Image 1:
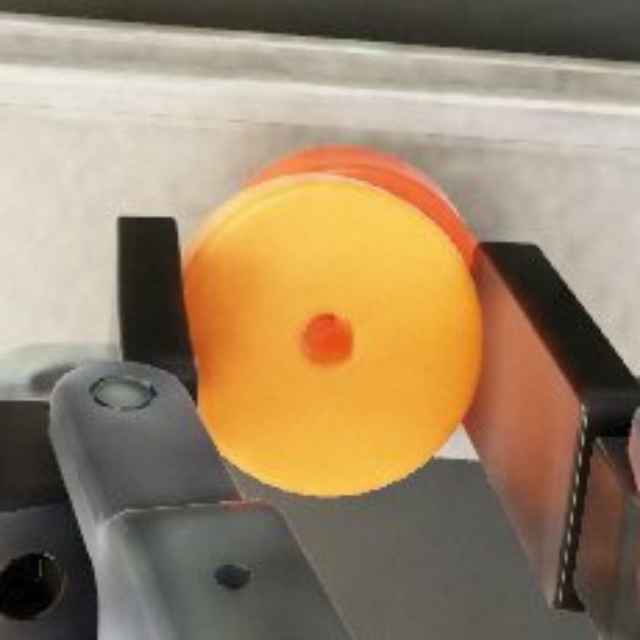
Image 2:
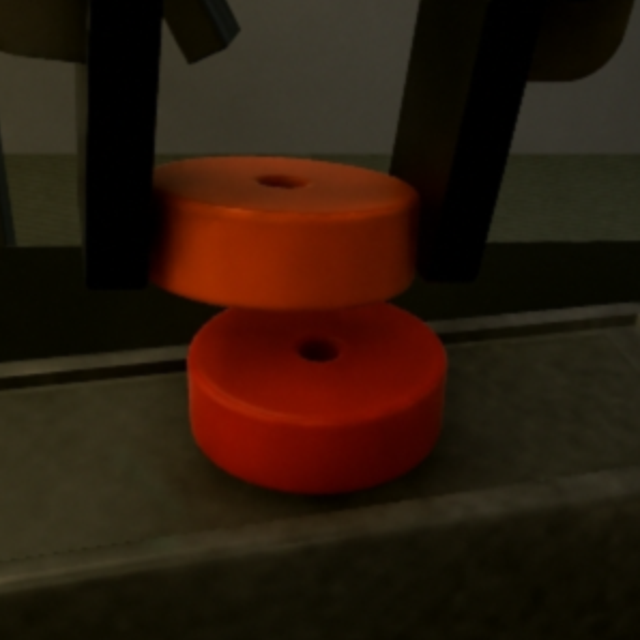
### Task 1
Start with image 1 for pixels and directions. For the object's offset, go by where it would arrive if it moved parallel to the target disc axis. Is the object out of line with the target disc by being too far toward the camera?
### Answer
Yes
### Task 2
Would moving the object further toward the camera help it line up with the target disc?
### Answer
No
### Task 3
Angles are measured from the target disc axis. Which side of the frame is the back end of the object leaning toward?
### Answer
Right
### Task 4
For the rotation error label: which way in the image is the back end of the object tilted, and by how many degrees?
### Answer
Right, 7°
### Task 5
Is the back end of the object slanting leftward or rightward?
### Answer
It slants rightward.
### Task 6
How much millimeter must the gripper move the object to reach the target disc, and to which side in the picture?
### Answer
4 mm to the right
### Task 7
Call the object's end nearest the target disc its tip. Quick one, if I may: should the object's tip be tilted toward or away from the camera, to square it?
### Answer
Toward
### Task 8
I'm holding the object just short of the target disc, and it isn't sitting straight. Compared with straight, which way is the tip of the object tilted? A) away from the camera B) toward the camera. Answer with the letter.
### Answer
A
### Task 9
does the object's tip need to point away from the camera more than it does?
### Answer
no
